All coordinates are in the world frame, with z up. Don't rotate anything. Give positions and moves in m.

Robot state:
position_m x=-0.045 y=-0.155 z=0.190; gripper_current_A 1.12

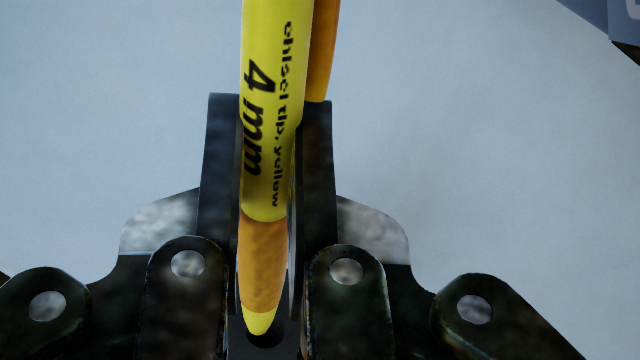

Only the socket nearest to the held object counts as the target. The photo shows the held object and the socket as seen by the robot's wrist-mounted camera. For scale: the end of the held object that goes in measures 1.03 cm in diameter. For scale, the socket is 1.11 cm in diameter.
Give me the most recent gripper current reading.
1.12 A

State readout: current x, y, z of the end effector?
x=-0.045 y=-0.155 z=0.190

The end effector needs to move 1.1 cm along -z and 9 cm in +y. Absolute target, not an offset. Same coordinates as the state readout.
x=-0.045 y=-0.065 z=0.179
